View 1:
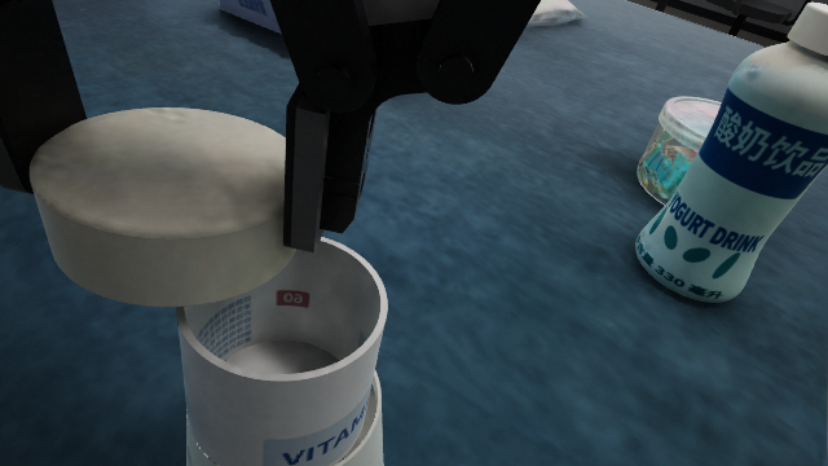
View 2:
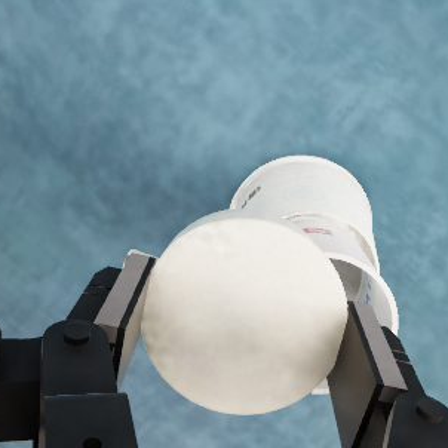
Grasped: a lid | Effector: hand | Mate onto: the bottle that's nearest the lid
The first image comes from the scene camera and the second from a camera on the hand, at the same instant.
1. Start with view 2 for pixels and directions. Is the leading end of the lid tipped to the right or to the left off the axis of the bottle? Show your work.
Leading end at x=242, y=296
10 mm back along its center line: x=242, y=308
If it were straight, that would be at x=242, y=310
The difference has a component of 1.2 px to the right
At about 3.59 px/mm, that's 1.2 / 3.59 = 0.3 mm
Its back end leans asin(0.3 / 10) = 2° that way, so its leading end points to the left
Final answer: Left
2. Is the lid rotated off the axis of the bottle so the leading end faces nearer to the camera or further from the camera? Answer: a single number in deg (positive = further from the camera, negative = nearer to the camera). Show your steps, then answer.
Leading end at x=242, y=296
10 mm back along its center line: x=242, y=308
If it were straight, that would be at x=242, y=310
The difference has a component of 1.5 px nearer to the camera
At about 3.36 px/mm, that's 1.5 / 3.36 = 0.4 mm
Its back end leans asin(0.4 / 10) = 2° that way, so its leading end points further from the camera
Final answer: 2
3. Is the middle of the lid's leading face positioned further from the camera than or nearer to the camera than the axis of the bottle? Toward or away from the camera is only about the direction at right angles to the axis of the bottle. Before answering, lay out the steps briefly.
View 2: leading end at x=242, y=296, bottle at x=319, y=325
View 1: leading end at x=185, y=229, bottle at x=287, y=294
Let g be the gap along the axis, d the offset away from view 2's camera, and s the offset to the right in view 2
s ≈ -21.8 mm
In view 2 it looks -14.2 mm out along the axis: 0.45 g + 0.88 d + 0.13 s = -14.2
In view 1 it looks 14.8 mm out along the axis: 0.7 g - 0.71 d + 0.12 s = 14.8
Solving: g = 7.8 mm, d = -16.9 mm
Final answer: Nearer
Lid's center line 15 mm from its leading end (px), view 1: x=182, y=174
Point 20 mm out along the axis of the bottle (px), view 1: x=290, y=229
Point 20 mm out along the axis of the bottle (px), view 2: x=330, y=358
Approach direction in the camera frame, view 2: [0.05, -0.23, 0.97]
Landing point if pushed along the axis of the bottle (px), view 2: x=242, y=286
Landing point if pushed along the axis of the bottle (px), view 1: x=187, y=254
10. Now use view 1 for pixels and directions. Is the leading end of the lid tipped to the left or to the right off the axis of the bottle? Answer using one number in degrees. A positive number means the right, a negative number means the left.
-2
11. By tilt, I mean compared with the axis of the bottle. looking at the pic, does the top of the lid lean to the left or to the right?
right
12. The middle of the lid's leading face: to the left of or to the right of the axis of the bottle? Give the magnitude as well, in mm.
Left, 22.4 mm
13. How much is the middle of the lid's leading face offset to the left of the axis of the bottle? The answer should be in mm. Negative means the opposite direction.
22.4
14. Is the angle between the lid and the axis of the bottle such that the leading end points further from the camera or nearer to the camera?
Nearer
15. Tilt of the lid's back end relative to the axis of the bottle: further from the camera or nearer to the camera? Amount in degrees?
Further, 3°
